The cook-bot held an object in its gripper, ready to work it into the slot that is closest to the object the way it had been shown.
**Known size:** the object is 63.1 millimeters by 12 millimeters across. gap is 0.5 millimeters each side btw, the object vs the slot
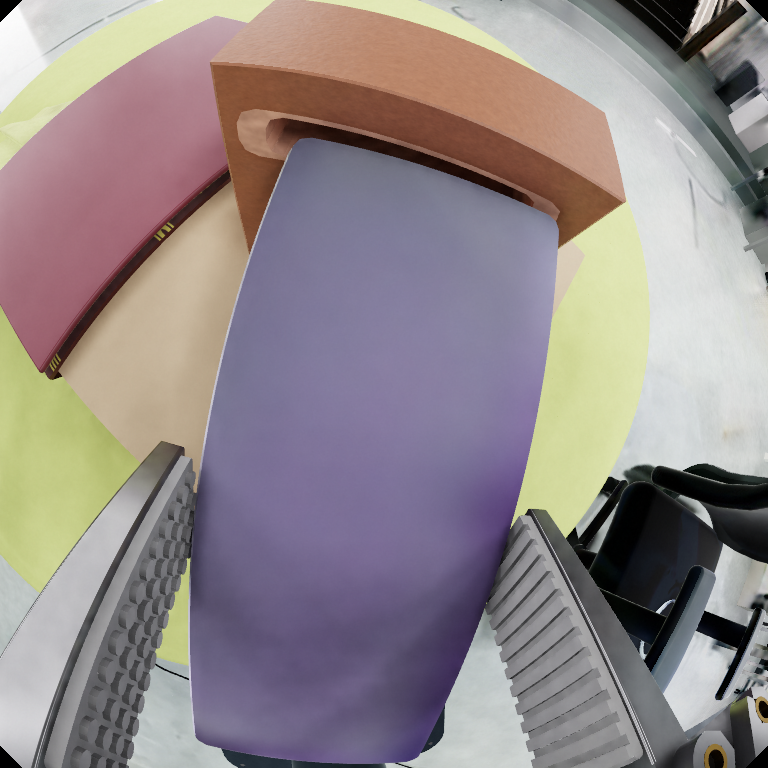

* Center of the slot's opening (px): (402, 167)
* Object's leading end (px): (433, 177)
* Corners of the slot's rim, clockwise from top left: (264, 114), (541, 201), (513, 227), (267, 153)
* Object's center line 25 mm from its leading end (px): (412, 276)
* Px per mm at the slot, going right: 4.5
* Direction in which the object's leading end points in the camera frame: [0.21, -0.98, 0.06]
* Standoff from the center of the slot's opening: 1.3 mm
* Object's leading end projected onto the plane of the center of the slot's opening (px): (434, 173)

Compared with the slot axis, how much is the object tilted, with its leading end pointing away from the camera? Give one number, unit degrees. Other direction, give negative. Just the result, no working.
-6

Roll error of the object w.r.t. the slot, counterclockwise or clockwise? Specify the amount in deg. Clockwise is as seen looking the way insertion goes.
1° counterclockwise

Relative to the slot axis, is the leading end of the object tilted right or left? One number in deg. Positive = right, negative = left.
0
